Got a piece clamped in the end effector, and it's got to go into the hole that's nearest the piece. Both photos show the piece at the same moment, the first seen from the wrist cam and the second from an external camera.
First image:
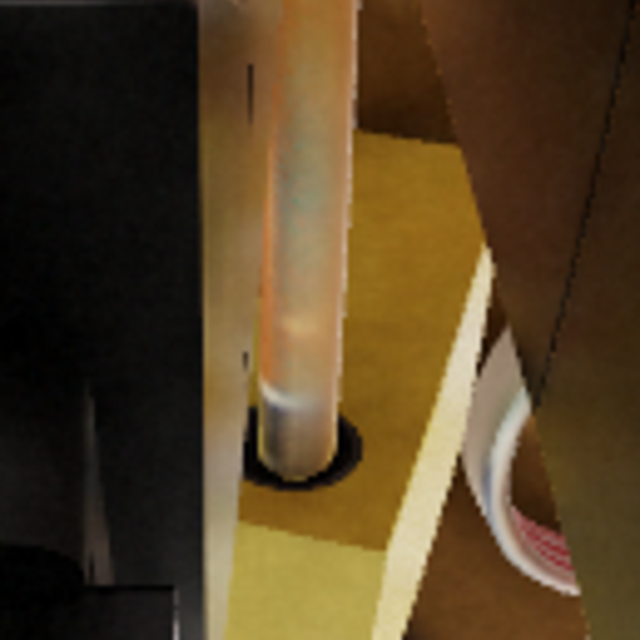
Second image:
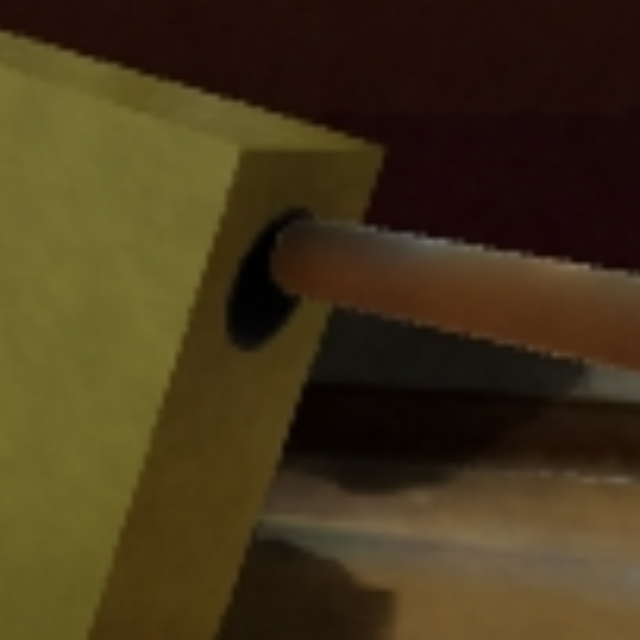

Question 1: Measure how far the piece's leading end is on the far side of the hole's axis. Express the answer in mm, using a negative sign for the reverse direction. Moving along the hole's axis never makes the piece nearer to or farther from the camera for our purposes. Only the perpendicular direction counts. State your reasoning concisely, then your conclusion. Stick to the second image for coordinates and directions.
The second image: leading end at (284, 253), hole at (273, 280)
The first image: leading end at (296, 459), hole at (290, 444)
Let g be the gap along the axis, d the offset away from the second image's camera, and s the offset downward in the second image
s ≈ -2.8 mm
In the second image it looks -0.1 mm out along the axis: 0.9 g + 0.44 d = -0.1
In the first image it looks 0.7 mm across the axis (right is positive): -0.91 d + 0.42 s = 0.7
Solving: g = 0.9 mm, d = -2.1 mm
=> -2.1
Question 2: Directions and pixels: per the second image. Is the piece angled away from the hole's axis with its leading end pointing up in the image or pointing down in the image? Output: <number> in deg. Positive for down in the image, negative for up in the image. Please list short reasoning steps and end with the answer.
Leading end at (284, 253)
20 mm back along its center line: (509, 298)
If it were straight, that would be at (497, 334)
The difference has a component of 38.1 px up in the image
At about 12.05 px/mm, that's 38.1 / 12.05 = 3.2 mm
Its tail end leans asin(3.2 / 20) = 9° that way, so its leading end points down in the image
=> +9
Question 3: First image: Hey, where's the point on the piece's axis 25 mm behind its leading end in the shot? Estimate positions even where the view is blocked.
(302, 291)
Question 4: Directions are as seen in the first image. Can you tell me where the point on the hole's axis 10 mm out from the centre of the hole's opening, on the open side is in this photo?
(298, 373)
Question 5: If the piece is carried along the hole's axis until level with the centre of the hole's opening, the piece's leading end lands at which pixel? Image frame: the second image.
(275, 250)
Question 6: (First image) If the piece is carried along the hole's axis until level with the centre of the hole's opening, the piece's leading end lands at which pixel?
(295, 466)
